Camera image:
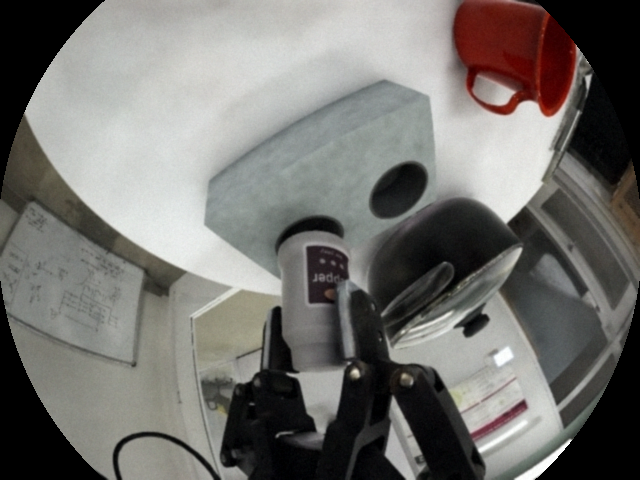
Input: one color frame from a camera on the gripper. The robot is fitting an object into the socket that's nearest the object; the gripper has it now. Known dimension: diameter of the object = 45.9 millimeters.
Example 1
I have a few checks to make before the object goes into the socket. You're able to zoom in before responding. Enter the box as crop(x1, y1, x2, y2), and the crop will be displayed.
crop(190, 140, 440, 390)
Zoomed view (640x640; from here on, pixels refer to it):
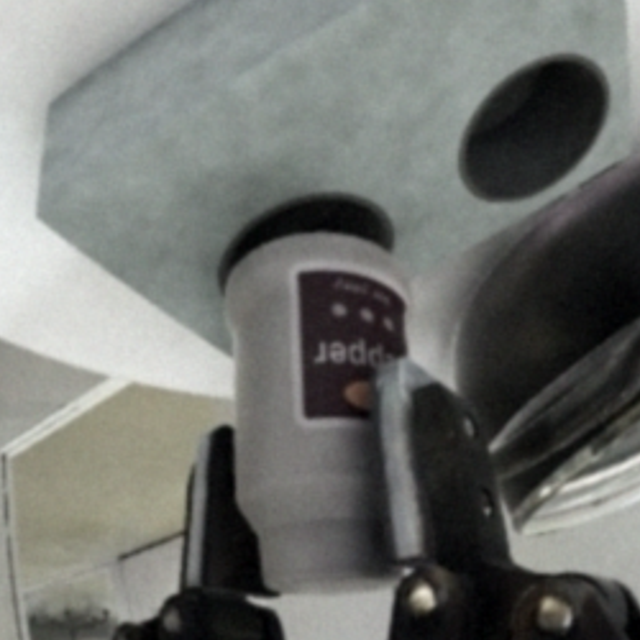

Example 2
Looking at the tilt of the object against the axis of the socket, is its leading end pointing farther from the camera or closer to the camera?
farther

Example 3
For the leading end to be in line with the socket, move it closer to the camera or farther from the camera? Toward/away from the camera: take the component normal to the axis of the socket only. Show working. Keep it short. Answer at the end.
Leading end at [318, 293], socket at [308, 263]
Gap along the axis ≈ 15.9 mm
Pushed straight in, it lands at [300, 248]
Its miss has a component of 17.7 px closer to the camera
Scale that way ≈ 2.36 px/mm
Offset = 17.7 / 2.36 = 7.5 mm
So: farther

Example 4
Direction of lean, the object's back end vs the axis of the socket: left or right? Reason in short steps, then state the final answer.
Leading end at [318, 293]
50 mm back along its center line: [325, 490]
If it were straight, that would be at [391, 478]
The difference has a component of 65.9 px left
At about 4.94 px/mm, that's 65.9 / 4.94 = 13.3 mm
Its back end leans asin(13.3 / 50) = 15° that way, so its leading end points right
So: left

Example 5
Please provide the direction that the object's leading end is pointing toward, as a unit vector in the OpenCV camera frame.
[-0.04, -0.75, 0.66]

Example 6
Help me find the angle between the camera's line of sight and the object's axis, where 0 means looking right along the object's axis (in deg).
53°

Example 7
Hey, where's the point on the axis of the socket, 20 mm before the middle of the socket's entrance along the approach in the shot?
[331, 321]

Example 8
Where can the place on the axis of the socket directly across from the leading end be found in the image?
[326, 308]
